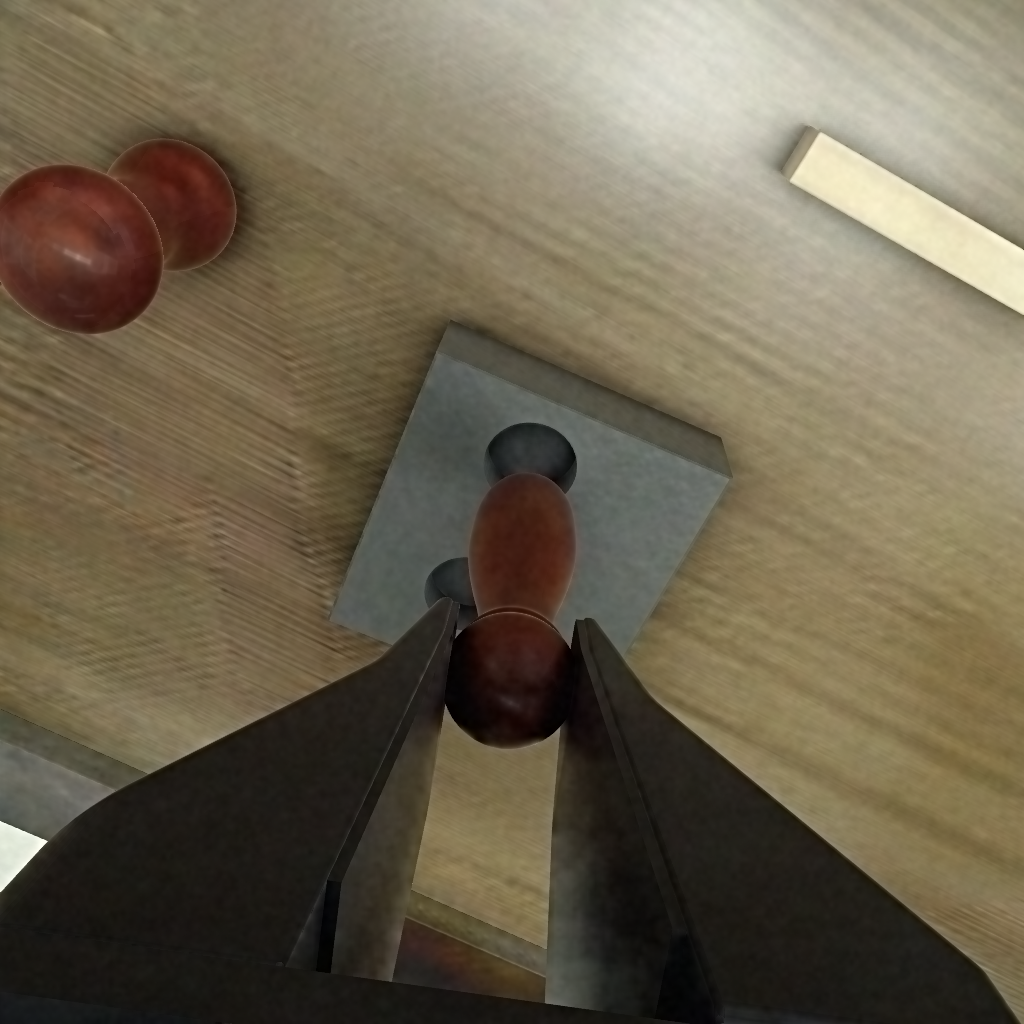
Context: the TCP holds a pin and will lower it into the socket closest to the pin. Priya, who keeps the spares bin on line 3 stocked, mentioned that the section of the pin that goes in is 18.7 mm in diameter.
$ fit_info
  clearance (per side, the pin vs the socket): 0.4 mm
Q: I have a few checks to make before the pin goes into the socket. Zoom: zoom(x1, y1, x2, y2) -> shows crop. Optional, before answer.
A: zoom(320, 260, 750, 690)
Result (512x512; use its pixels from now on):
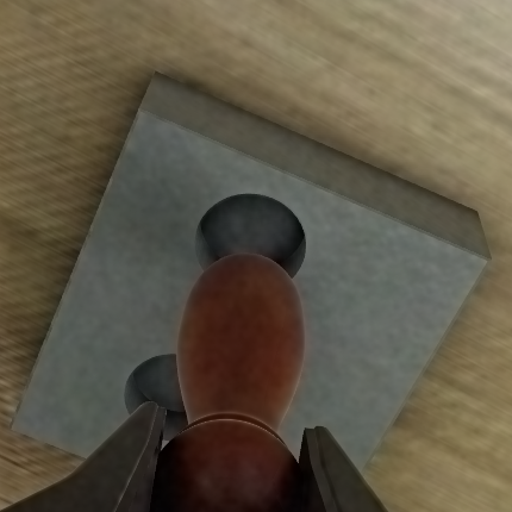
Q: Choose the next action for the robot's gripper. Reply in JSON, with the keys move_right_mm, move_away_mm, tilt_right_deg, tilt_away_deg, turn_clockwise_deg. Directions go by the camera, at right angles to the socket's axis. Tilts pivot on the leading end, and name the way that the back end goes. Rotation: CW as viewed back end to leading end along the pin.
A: {"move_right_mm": -0.4, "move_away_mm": -1.6, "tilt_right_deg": 0, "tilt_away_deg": 7, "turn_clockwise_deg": 0}
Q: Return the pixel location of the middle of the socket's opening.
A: [250, 245]
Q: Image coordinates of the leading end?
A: [245, 299]
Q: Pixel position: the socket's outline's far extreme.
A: [243, 294]
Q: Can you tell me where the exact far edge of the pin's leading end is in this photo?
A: [239, 347]
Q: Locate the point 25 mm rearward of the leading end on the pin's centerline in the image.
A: [239, 360]
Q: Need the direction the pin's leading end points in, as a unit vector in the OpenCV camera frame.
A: [0.05, -0.34, 0.94]
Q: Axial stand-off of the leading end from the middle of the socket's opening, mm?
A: 17 mm
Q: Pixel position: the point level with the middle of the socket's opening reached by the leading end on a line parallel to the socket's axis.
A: [251, 253]
